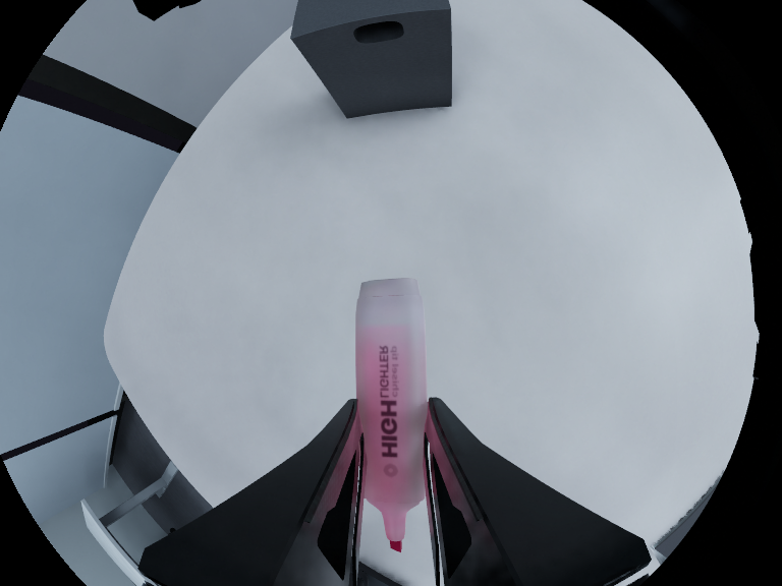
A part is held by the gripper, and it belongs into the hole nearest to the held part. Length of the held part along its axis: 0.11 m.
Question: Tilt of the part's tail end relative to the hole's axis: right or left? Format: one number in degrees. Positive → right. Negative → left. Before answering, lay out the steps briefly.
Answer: Leading end at (389, 281)
50 mm back along its center line: (392, 421)
If it were straight, that would be at (395, 411)
The difference has a component of 3.8 px left
At about 2.72 px/mm, that's 3.8 / 2.72 = 1.4 mm
Its tail end leans asin(1.4 / 50) = 2° that way, so its leading end points right
=> -2
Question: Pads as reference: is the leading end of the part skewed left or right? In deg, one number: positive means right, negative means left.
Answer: 0
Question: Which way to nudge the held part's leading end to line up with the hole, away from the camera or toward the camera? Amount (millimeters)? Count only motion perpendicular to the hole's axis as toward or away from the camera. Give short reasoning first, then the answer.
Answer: Leading end at (389, 281), hole at (378, 32)
Gap along the axis ≈ 133.0 mm
Pushed straight in, it lands at (377, 15)
Its miss has a component of 16.9 px toward the camera
Scale that way ≈ 1.3 px/mm
Offset = 16.9 / 1.3 = 13.0 mm
=> Away, 13.0 mm
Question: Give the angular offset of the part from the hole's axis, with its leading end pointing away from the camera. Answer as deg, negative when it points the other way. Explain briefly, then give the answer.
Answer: Leading end at (389, 281)
50 mm back along its center line: (392, 421)
If it were straight, that would be at (395, 411)
The difference has a component of 13.4 px toward the camera
At about 1.2 px/mm, that's 13.4 / 1.2 = 11.2 mm
Its tail end leans asin(11.2 / 50) = 13° that way, so its leading end points away from the camera
=> 13
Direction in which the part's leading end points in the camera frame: [-0.02, -0.98, 0.17]
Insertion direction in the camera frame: [-0.05, -1.00, -0.05]
